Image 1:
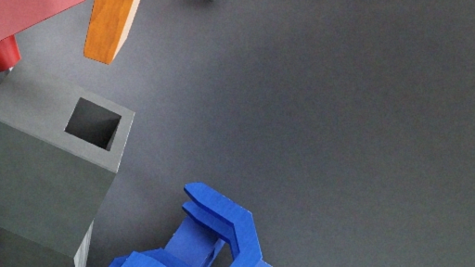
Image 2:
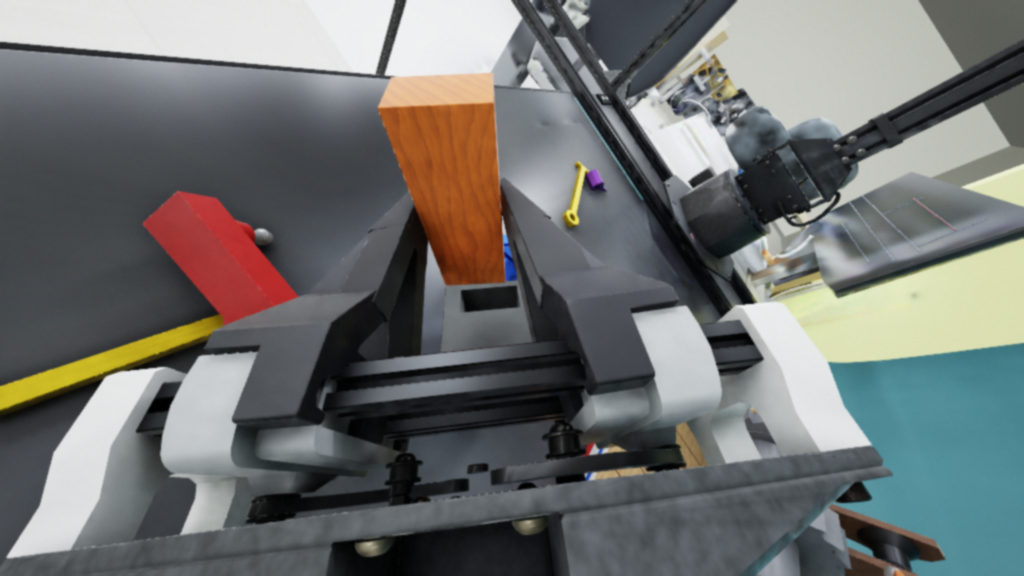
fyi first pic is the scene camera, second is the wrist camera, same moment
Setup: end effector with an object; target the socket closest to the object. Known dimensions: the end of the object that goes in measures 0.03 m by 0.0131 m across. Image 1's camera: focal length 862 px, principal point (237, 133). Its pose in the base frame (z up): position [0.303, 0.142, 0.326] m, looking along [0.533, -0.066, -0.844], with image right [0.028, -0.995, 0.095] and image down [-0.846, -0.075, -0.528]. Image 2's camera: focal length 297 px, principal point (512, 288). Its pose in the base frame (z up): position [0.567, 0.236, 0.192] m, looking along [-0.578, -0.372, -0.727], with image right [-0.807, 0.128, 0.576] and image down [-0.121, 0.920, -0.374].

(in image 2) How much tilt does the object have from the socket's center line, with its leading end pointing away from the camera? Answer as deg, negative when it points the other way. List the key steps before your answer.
Leading end at (476, 277)
50 mm back along its center line: (460, 196)
If it were straight, that would be at (461, 185)
The difference has a component of 9.5 px nearer to the camera
At about 1.28 px/mm, that's 9.5 / 1.28 = 7.4 mm
Its tail end leans asin(7.4 / 50) = 9° that way, so its leading end points further from the camera
=> 9
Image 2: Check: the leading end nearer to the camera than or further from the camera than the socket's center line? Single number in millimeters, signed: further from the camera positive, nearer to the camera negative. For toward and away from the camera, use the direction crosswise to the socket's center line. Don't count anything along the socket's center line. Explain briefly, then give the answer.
Image 2: leading end at (476, 277), socket at (489, 298)
Image 1: leading end at (104, 49), socket at (94, 123)
Let g be the gap along the axis, d the offset away from image 2's camera, and s the offset to the right in image 2
s ≈ -5.8 mm
In image 2 it looks 11.7 mm out along the axis: 0.67 g + 0.74 d + 0.02 s = 11.7
In image 1 it looks -8.2 mm across the axis (right is positive): 1.0 d + 0.1 s = -8.2
Solving: g = 26.1 mm, d = -7.6 mm
=> -7.6
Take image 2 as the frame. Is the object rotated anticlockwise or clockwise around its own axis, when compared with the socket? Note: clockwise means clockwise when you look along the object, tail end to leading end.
Clockwise
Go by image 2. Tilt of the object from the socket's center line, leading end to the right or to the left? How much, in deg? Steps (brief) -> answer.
Leading end at (476, 277)
50 mm back along its center line: (460, 196)
If it were straight, that would be at (461, 185)
The difference has a component of 2.4 px to the left
At about 2.64 px/mm, that's 2.4 / 2.64 = 0.9 mm
Its tail end leans asin(0.9 / 50) = 1° that way, so its leading end points to the right
=> 1° right
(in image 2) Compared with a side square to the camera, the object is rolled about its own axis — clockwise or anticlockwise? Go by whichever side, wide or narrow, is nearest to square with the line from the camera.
Clockwise
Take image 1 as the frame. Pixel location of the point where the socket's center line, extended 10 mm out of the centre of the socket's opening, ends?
(105, 100)
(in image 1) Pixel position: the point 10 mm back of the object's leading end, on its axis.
(111, 23)
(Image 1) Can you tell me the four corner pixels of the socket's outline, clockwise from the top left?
(80, 96), (121, 115), (109, 151), (63, 130)
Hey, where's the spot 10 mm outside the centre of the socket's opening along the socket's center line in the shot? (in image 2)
(488, 286)
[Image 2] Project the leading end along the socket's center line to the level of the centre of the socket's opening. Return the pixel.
(481, 309)
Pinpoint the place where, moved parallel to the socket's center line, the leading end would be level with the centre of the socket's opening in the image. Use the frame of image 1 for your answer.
(76, 108)
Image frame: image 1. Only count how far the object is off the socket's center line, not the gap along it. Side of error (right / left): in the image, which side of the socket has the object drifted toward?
Left
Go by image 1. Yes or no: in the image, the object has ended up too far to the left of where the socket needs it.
Yes
